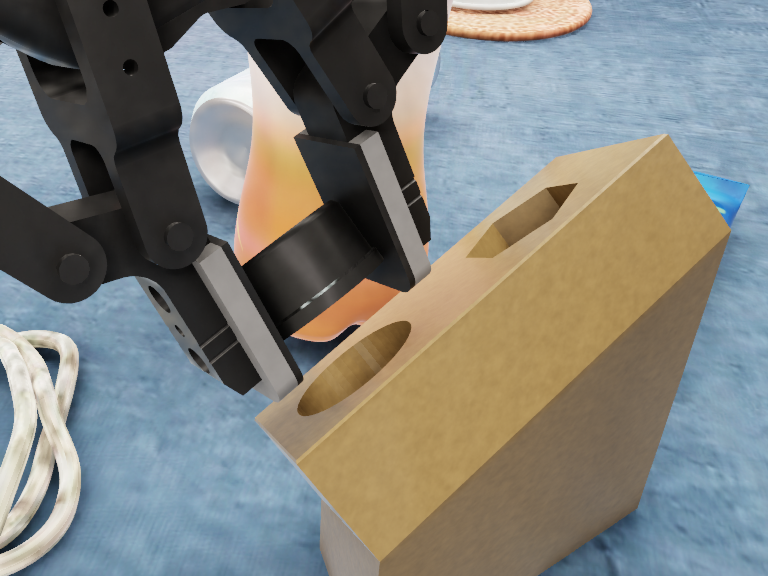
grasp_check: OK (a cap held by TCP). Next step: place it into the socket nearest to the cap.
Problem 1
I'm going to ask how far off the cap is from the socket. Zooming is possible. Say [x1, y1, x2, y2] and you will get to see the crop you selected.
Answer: [210, 220, 500, 510]
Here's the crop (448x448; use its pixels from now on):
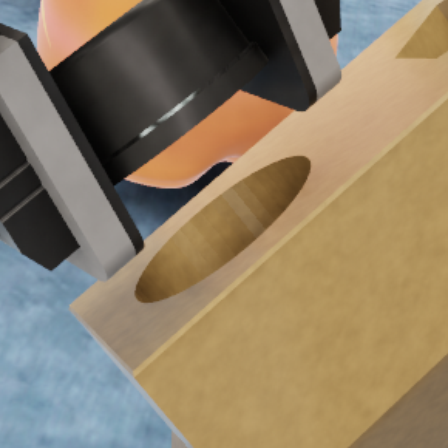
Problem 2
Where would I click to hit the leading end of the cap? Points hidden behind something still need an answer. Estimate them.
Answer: (175, 130)
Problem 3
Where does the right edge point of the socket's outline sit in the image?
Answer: (307, 157)
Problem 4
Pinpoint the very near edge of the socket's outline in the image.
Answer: (241, 252)
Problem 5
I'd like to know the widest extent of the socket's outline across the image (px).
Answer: 222
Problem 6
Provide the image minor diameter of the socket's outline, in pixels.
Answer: 58
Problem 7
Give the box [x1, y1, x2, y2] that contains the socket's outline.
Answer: [134, 155, 310, 303]
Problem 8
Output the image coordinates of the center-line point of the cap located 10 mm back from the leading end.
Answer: (131, 73)
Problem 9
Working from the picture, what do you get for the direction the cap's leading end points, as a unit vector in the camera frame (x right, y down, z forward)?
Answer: [0.60, 0.79, 0.10]
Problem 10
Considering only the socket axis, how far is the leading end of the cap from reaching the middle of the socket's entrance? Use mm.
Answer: 19 mm
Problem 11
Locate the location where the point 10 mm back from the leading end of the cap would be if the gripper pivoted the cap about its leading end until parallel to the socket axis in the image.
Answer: (130, 75)
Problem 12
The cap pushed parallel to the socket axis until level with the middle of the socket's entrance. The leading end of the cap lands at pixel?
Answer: (255, 231)
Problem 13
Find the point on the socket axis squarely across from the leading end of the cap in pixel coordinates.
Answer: (145, 132)
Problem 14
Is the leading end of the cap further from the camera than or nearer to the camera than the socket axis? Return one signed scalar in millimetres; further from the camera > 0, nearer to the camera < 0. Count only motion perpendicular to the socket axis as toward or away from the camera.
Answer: -13
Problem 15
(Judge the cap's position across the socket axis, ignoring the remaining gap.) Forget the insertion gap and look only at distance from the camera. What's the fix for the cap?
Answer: Move it away from the camera.
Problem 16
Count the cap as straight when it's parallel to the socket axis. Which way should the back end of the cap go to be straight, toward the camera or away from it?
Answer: Toward the camera, by 6.9°.
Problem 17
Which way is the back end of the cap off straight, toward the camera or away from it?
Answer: Away from the camera, by 6.9°.
